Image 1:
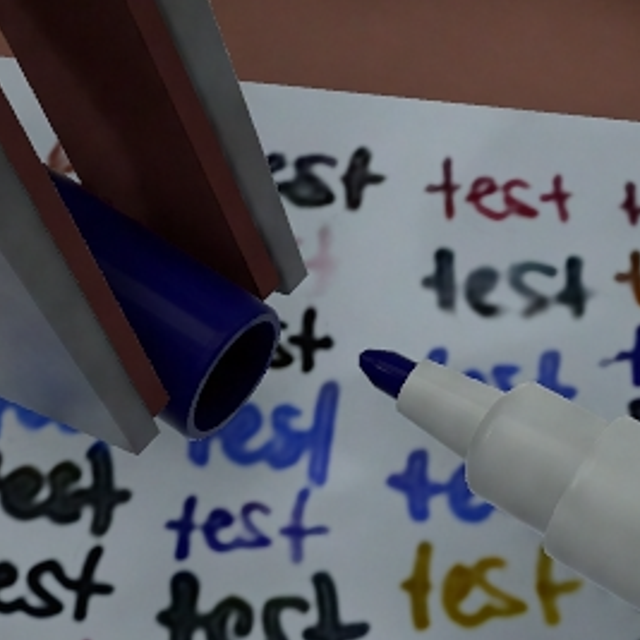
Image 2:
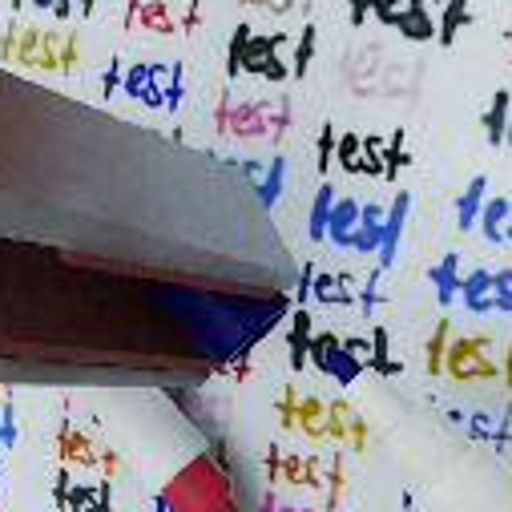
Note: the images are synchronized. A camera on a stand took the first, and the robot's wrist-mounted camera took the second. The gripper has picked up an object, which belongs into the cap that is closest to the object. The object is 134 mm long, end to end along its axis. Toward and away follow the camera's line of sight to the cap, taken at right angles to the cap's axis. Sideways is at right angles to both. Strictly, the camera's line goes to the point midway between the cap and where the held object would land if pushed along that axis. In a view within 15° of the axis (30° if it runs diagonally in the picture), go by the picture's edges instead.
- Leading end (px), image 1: (358, 354)
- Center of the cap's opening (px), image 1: (235, 376)
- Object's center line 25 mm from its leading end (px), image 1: (567, 474)
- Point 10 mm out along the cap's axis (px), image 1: (311, 428)
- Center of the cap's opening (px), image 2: (258, 336)
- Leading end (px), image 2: (326, 346)
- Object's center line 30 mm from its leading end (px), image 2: (458, 485)
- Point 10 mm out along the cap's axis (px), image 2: (299, 381)
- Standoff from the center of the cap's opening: 9.2 mm
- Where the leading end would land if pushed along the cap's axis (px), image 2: (287, 303)
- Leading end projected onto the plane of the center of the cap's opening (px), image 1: (288, 308)
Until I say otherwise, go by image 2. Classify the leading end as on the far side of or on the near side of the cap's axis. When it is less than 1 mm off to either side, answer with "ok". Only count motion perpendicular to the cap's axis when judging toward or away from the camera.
Near side
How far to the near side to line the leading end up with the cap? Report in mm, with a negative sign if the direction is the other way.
-6.2
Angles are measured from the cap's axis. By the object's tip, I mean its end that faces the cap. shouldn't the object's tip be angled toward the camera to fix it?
yes
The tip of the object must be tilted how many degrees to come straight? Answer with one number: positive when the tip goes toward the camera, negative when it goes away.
+4°
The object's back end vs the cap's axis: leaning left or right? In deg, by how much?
0°
